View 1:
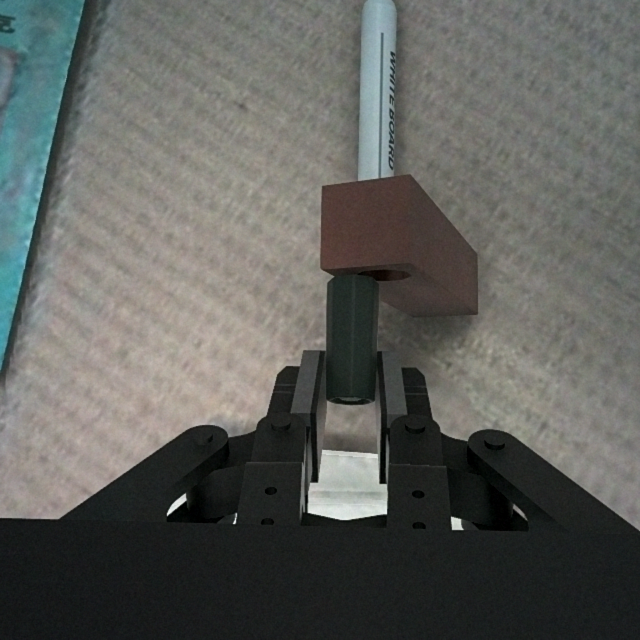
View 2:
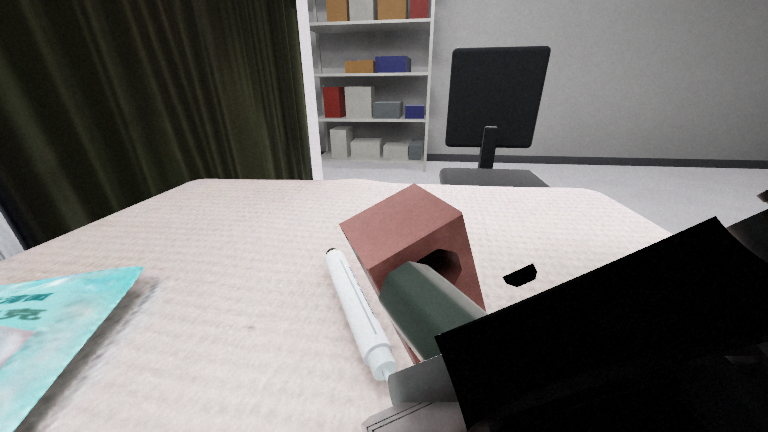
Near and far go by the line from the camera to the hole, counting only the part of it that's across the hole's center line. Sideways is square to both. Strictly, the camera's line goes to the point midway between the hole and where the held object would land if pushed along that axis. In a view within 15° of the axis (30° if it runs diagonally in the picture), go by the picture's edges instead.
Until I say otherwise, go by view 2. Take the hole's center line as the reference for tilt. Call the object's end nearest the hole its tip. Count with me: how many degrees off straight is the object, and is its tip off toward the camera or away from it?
8 degrees, away from the camera.

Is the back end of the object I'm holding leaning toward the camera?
Yes.

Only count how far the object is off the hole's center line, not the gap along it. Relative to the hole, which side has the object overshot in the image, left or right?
Left

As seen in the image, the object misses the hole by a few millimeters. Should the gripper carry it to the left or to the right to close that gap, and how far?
To the right, 7.6 mm

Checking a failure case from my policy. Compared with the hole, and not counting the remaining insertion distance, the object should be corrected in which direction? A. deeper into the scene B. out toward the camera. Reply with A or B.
A

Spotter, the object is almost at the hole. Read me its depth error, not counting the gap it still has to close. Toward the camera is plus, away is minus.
+5.5 mm

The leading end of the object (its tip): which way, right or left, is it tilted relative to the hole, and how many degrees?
Left, 5°

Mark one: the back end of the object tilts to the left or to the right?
right
